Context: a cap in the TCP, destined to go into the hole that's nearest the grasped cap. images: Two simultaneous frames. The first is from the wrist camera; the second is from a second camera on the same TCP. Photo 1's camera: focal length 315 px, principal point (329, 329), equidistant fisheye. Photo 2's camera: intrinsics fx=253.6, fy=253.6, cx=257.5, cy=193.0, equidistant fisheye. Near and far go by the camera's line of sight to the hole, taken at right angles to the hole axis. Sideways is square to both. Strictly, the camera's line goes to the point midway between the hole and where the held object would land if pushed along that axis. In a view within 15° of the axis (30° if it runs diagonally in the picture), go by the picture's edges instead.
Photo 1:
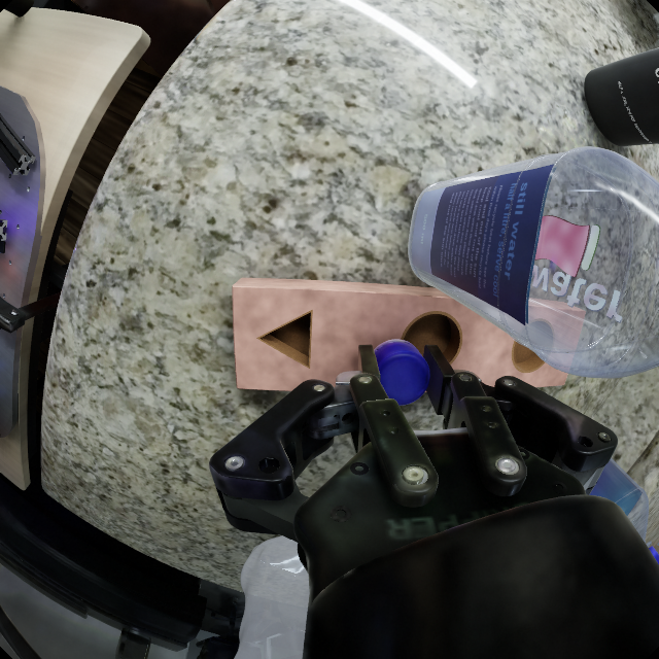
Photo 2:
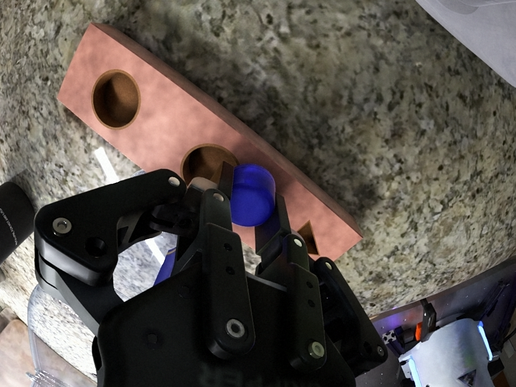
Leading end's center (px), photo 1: (394, 365)
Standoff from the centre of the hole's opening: 4.6 mm
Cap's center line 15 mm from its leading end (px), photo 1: (400, 375)
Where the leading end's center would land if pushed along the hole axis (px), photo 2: (250, 183)
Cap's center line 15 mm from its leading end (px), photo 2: (247, 200)
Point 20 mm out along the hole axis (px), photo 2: (202, 188)
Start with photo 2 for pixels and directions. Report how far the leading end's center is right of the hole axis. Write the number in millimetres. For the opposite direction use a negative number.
+24.9
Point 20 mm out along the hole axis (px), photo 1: (445, 358)
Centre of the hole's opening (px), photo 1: (432, 344)
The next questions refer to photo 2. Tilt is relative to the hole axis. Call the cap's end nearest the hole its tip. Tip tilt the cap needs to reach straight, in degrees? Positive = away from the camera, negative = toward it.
+6°
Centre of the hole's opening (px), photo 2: (210, 174)
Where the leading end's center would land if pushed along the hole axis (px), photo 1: (392, 362)
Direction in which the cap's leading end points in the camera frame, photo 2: [0.05, -0.56, 0.83]
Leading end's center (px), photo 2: (249, 186)
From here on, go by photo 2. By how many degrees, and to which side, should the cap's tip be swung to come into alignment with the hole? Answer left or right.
3 degrees, right
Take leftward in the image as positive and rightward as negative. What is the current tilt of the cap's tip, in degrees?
3°
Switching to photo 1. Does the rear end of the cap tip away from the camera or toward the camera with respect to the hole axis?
Toward
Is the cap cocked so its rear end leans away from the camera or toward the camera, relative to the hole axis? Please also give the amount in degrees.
Toward, 6°
